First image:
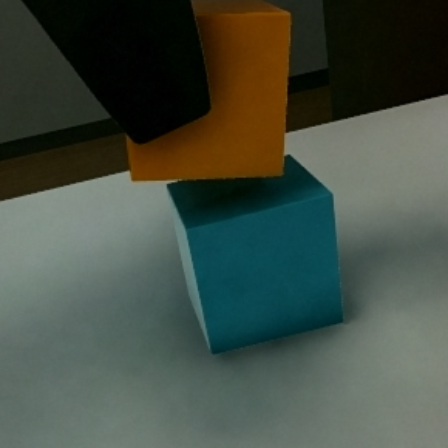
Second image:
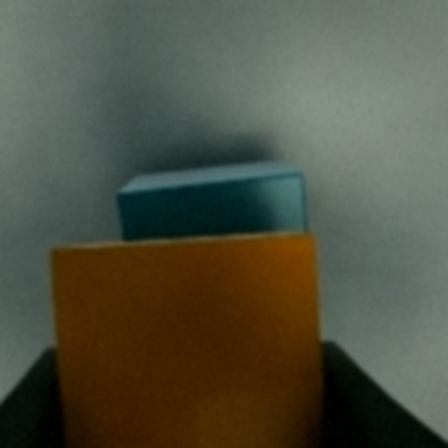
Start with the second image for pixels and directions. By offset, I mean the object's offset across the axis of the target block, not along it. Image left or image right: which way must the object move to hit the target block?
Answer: Image right
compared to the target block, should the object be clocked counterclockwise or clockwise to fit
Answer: counterclockwise
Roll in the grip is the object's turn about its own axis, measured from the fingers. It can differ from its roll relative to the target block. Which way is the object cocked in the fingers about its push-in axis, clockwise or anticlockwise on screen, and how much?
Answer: anticlockwise, 3°
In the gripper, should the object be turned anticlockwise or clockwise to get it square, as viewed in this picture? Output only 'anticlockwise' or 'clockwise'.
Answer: clockwise
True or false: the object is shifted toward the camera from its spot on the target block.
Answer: False
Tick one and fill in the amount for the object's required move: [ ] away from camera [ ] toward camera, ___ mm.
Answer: Toward camera, 10.4 mm
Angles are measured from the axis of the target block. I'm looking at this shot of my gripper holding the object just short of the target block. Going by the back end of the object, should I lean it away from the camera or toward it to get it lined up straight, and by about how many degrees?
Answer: Away from the camera, 10°
